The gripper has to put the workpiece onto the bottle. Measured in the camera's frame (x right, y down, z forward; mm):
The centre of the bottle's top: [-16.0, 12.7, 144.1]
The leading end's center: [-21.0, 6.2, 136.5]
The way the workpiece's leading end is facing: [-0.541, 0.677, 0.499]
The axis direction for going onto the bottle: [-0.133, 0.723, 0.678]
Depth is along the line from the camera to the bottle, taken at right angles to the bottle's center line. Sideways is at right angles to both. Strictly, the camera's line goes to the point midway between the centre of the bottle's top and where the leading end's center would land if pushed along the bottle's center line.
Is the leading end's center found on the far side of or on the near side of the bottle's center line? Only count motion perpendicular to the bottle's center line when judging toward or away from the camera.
near side
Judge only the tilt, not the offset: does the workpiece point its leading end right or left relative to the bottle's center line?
left
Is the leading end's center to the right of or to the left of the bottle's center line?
left
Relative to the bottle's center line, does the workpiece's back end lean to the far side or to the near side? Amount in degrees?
far side, 5.0°
